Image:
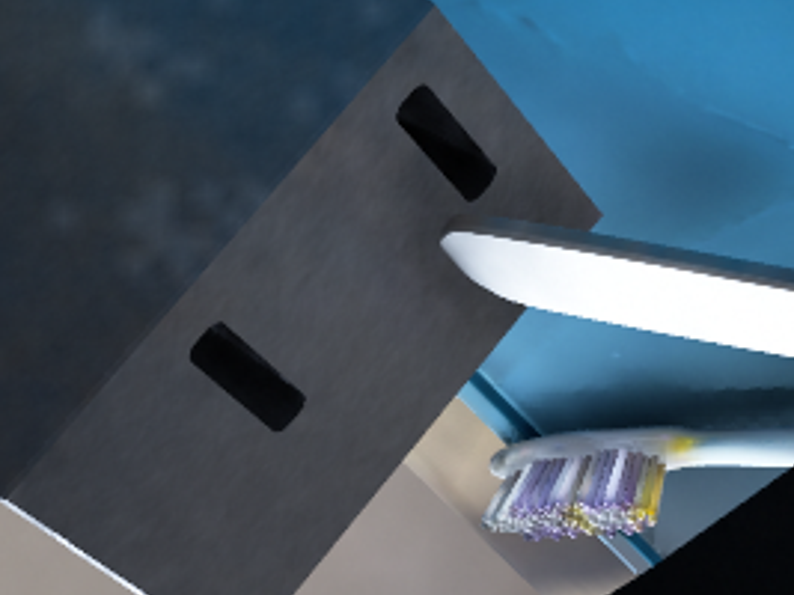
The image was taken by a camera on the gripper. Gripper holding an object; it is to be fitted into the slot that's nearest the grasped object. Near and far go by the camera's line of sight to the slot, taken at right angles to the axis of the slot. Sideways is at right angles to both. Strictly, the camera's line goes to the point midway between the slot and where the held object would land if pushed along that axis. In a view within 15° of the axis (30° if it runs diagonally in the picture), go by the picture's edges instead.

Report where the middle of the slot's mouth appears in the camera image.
(447, 144)
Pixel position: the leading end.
(452, 251)
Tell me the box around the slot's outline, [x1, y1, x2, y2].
[396, 85, 496, 201]
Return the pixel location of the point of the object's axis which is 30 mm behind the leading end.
(735, 302)
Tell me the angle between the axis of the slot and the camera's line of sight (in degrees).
42°
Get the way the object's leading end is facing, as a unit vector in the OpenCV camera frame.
[-0.79, -0.14, 0.59]
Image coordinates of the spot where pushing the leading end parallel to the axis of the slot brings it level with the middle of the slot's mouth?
(427, 236)
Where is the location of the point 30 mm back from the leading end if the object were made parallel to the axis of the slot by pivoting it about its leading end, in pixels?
(697, 393)
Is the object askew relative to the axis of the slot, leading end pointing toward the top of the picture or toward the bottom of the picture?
Down
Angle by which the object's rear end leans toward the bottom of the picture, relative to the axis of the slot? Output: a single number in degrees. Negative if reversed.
-14
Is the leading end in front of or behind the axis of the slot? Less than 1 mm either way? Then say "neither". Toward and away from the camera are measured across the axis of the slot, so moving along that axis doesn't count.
Behind
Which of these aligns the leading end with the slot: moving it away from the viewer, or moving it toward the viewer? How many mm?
Toward, 3 mm
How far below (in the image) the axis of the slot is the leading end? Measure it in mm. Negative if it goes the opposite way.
8
